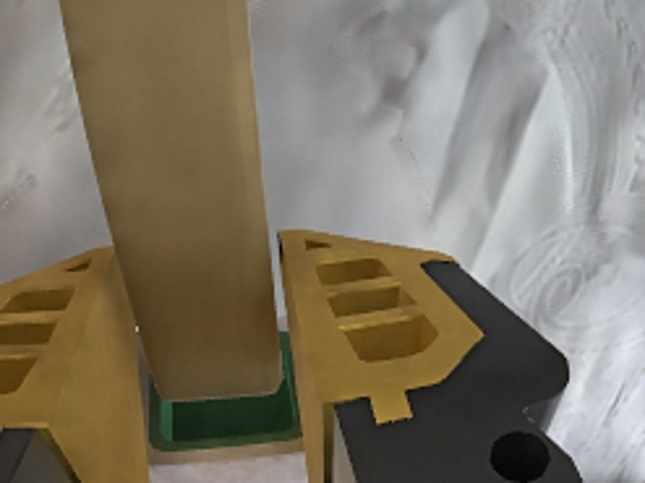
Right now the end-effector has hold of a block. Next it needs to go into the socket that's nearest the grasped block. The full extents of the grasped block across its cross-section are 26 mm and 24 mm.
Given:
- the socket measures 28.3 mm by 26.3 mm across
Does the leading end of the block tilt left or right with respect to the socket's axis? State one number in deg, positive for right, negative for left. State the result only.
0
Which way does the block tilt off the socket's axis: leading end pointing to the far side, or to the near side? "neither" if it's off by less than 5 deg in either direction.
neither
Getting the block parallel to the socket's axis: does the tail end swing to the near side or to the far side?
near side
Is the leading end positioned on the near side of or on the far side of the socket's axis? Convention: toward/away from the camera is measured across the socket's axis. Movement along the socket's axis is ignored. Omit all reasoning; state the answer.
far side
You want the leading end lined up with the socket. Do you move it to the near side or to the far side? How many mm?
near side, 4 mm
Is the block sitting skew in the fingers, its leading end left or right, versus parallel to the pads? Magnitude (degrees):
0 deg
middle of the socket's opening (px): [225, 388]
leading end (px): [220, 360]
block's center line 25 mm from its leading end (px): [204, 276]
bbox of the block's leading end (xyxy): [161, 318, 281, 405]
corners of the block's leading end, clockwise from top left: [166, 327], [273, 318], [281, 396], [161, 405]
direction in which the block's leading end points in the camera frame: [0.07, 0.90, 0.42]
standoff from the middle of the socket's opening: 5 mm
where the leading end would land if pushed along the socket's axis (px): [223, 374]
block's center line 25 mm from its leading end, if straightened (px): [204, 278]
